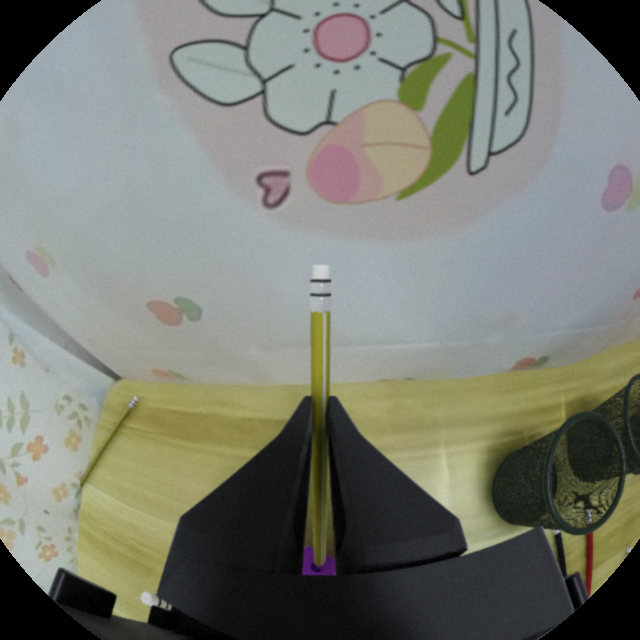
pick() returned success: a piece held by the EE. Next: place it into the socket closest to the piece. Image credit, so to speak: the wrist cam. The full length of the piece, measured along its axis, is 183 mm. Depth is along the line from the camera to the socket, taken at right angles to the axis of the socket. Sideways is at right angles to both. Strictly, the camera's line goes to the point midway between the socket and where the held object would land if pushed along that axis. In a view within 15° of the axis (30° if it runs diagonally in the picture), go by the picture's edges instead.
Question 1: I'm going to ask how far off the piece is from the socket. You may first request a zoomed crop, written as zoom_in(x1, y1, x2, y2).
zoom_in(260, 500, 360, 600)
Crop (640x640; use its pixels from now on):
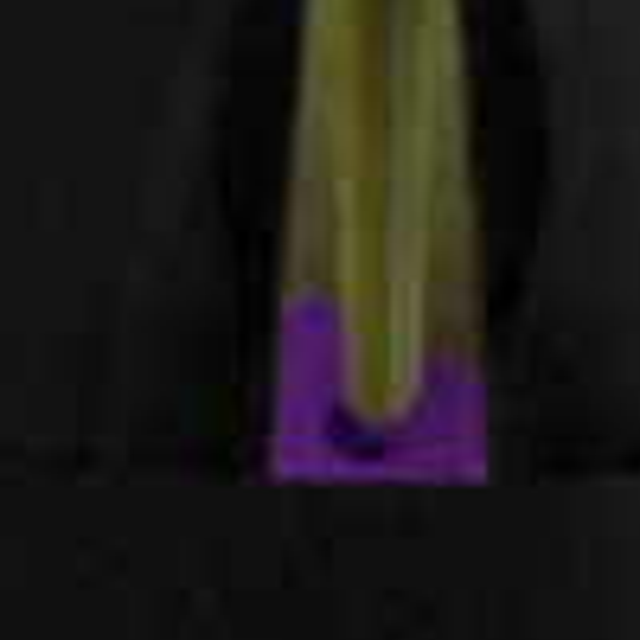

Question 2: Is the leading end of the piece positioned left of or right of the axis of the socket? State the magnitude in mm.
3.4 mm right

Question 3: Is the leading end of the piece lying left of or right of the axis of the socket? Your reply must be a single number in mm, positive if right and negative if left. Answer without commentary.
3.4

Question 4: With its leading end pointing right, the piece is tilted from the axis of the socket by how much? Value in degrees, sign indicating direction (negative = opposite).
-12

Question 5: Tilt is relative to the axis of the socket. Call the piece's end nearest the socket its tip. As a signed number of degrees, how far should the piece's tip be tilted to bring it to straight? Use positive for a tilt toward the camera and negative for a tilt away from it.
-11°

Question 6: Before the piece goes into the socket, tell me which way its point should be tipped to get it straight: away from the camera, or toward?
Away
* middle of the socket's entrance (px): (364, 427)
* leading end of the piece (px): (381, 395)
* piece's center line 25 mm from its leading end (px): (382, 280)
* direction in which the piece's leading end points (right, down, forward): [0.00, 0.99, 0.15]

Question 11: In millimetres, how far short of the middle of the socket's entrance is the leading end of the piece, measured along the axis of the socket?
Unclear from this far: about 0 to 20 mm. A closer look would settle it.
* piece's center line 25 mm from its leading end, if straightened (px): (352, 334)
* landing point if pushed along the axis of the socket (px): (395, 423)
